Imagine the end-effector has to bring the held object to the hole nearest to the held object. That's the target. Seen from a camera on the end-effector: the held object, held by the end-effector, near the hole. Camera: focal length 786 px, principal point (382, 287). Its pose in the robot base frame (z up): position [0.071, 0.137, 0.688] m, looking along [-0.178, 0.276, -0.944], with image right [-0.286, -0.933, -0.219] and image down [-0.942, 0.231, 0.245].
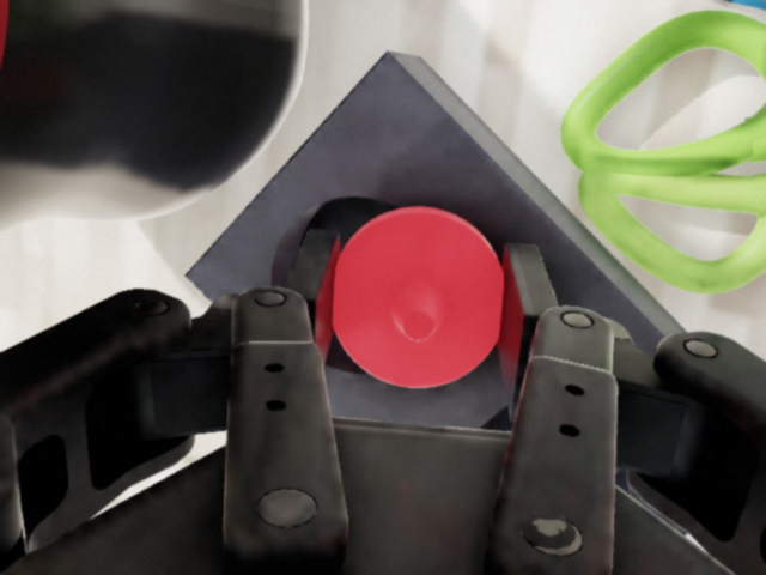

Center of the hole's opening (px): (357, 287)
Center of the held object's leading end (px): (417, 292)
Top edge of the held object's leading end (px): (418, 206)
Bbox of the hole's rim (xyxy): [271, 196, 447, 373]
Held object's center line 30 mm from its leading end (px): (418, 322)
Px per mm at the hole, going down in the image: 4.1
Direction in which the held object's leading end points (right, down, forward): [0.04, -0.18, 0.98]
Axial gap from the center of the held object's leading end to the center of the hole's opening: 3.9 mm
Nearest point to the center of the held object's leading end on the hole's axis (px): (353, 291)
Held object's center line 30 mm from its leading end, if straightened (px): (390, 332)
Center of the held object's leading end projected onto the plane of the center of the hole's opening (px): (420, 288)
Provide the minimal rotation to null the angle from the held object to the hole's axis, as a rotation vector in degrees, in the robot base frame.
[-11, -1, 0]
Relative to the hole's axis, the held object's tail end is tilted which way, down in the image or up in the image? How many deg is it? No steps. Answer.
Up, 4°
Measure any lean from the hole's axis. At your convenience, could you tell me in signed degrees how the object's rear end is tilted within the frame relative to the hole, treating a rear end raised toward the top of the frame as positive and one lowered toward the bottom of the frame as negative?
+4°
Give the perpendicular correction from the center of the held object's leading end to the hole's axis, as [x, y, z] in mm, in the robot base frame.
[3.8, 14.8, 0.0]
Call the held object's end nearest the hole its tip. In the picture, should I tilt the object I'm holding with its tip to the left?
No
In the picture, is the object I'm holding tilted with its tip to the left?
Yes
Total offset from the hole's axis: 15.3 mm
